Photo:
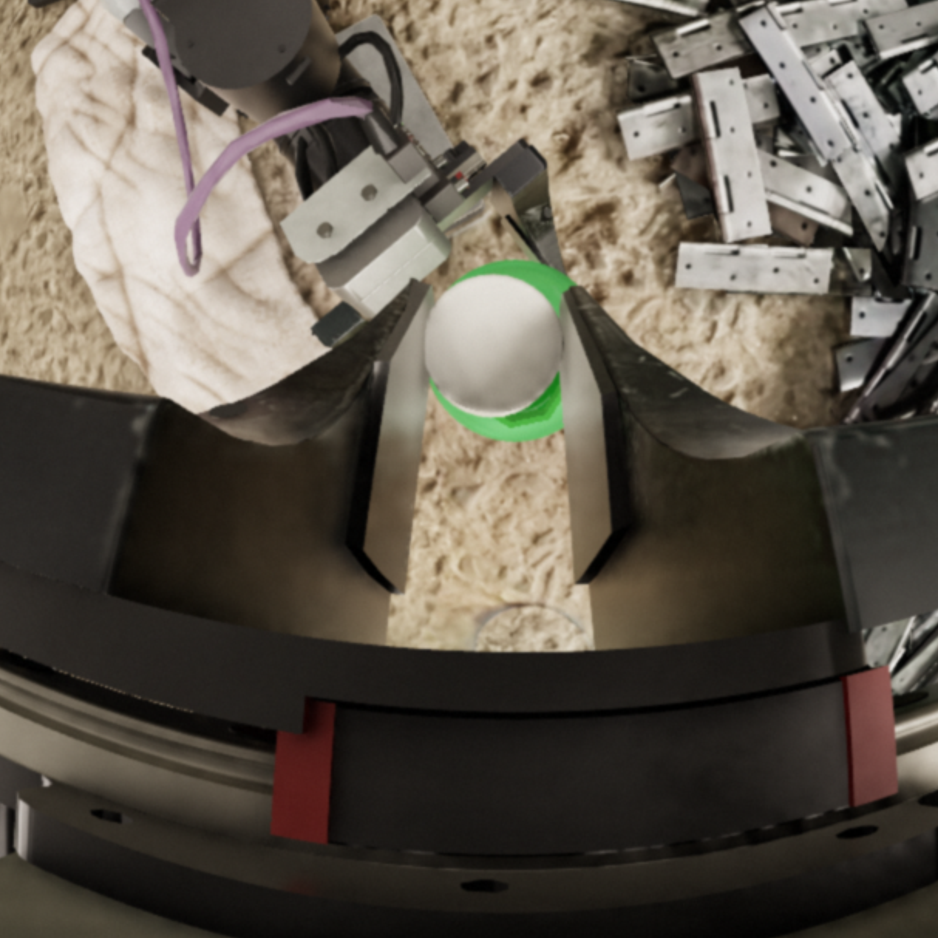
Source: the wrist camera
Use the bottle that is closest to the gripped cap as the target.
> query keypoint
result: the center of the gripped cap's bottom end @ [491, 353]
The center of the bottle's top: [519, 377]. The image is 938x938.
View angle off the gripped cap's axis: 9.6°

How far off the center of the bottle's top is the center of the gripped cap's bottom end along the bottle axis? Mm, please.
Unclear when looking along the axis: probably 2 to 19 mm. A side view would help.
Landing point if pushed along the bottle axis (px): [492, 352]

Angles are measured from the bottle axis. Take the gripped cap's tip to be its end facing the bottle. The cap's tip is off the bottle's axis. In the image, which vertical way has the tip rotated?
Down

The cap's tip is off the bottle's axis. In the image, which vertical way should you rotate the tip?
Up

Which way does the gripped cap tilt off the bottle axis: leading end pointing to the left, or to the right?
Left

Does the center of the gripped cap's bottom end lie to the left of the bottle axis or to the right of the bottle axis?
Left

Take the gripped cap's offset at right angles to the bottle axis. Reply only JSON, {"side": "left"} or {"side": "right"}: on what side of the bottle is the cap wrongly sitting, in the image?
{"side": "left"}

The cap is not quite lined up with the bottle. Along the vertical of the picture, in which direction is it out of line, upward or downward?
Upward

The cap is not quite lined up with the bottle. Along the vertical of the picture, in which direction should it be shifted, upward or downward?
Downward
